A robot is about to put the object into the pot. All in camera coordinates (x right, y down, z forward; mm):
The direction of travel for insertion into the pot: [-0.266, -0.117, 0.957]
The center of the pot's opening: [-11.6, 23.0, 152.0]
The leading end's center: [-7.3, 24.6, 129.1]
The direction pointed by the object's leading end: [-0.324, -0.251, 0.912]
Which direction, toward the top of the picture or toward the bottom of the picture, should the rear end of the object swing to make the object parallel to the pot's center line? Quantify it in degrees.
8° up

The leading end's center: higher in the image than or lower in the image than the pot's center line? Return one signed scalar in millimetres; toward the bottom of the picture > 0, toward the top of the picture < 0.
-1

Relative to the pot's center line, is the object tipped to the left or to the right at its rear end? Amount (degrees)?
4° right

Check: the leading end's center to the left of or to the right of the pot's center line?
Left
